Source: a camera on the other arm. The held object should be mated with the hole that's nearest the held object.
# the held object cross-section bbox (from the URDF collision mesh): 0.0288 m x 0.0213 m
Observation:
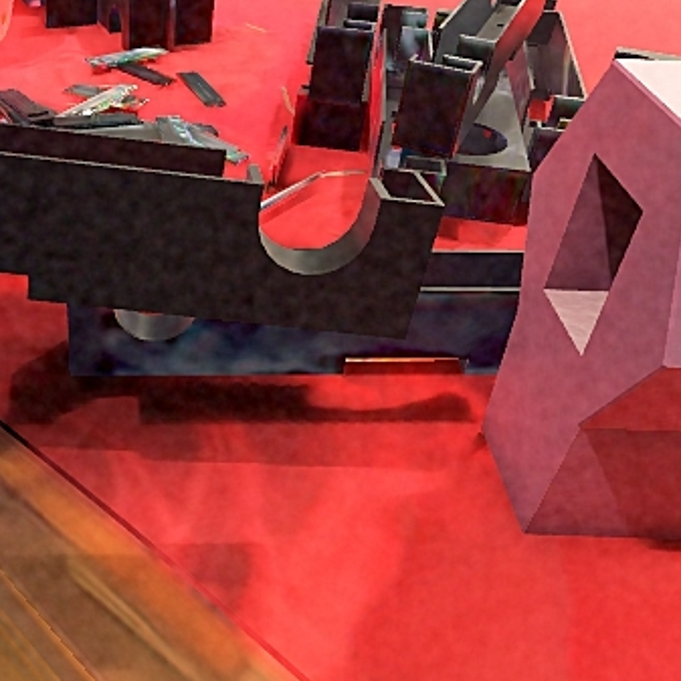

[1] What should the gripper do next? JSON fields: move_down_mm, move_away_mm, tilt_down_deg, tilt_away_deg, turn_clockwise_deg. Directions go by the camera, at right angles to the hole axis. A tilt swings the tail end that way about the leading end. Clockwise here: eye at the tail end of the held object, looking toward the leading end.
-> {"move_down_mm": -1.4, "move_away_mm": -2.1, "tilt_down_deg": 4, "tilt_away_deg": 3, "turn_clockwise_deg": 8}

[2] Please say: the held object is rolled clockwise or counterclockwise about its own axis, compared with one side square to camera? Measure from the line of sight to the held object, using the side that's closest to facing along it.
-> clockwise

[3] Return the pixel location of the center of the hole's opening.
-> (587, 254)

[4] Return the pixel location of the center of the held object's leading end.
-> (411, 254)

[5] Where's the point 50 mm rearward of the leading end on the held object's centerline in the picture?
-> (173, 228)

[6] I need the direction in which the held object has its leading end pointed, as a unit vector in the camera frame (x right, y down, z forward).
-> [0.99, 0.10, 0.07]

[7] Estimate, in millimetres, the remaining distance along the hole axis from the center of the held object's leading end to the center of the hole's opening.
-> 35.8 mm

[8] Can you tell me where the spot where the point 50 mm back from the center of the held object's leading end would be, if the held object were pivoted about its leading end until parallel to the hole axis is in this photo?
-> (172, 245)

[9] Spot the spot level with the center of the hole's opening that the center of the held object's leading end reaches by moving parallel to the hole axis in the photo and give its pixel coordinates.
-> (582, 261)
